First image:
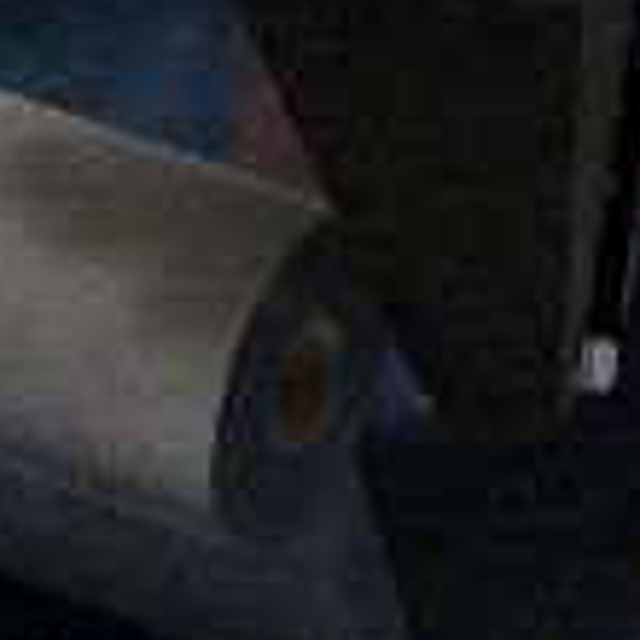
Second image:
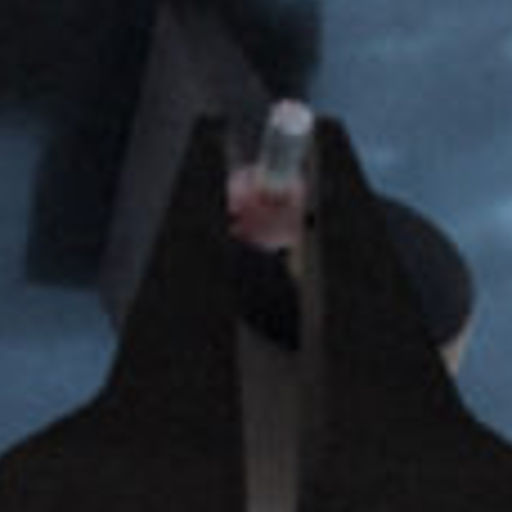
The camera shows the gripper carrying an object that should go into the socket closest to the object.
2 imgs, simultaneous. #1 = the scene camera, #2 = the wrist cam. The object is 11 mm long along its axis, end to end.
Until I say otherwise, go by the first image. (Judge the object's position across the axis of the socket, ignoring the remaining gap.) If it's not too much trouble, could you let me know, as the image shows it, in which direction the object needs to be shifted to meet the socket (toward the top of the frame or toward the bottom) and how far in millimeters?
Toward the bottom of the frame, 3 mm

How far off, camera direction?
4 mm too far from the camera.

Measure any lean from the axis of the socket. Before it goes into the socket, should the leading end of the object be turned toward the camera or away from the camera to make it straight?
toward

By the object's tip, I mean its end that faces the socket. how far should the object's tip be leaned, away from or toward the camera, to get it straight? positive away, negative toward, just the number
-7°

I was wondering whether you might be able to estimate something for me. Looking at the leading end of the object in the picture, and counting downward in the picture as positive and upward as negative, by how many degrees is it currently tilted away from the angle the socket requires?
+12°
